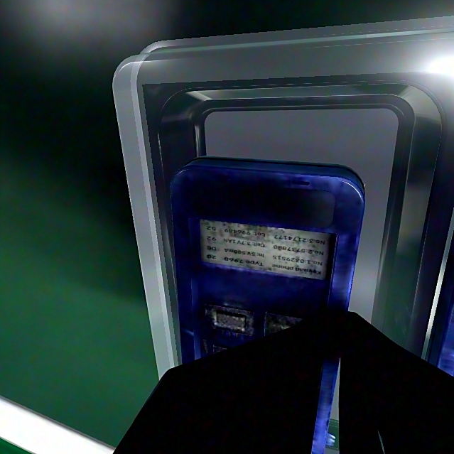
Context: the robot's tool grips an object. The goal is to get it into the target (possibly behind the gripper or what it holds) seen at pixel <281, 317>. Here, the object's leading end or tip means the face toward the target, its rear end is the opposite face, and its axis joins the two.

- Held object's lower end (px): (265, 332)
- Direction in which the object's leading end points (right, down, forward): [0.28, -0.38, 0.88]
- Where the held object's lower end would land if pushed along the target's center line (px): (267, 326)

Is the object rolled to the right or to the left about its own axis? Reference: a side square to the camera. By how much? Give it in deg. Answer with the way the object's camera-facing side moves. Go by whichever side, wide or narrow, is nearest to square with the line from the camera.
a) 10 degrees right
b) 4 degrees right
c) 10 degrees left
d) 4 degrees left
c

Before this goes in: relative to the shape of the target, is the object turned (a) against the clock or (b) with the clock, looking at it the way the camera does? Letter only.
b

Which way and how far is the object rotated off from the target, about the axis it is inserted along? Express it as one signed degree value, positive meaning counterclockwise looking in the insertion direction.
-3°

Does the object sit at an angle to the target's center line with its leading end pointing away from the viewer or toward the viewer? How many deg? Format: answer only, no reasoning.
1 degree away

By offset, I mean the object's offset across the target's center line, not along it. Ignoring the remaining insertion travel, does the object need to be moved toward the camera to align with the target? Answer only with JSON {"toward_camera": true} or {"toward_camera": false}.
{"toward_camera": true}

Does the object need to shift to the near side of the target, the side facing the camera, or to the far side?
near

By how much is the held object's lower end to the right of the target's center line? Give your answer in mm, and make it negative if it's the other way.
-4.0

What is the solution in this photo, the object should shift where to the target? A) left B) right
B

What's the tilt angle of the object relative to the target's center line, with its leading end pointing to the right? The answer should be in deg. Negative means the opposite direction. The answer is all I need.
-1

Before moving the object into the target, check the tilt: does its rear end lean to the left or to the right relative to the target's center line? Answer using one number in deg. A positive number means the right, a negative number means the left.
1
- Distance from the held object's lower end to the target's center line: 7.3 mm
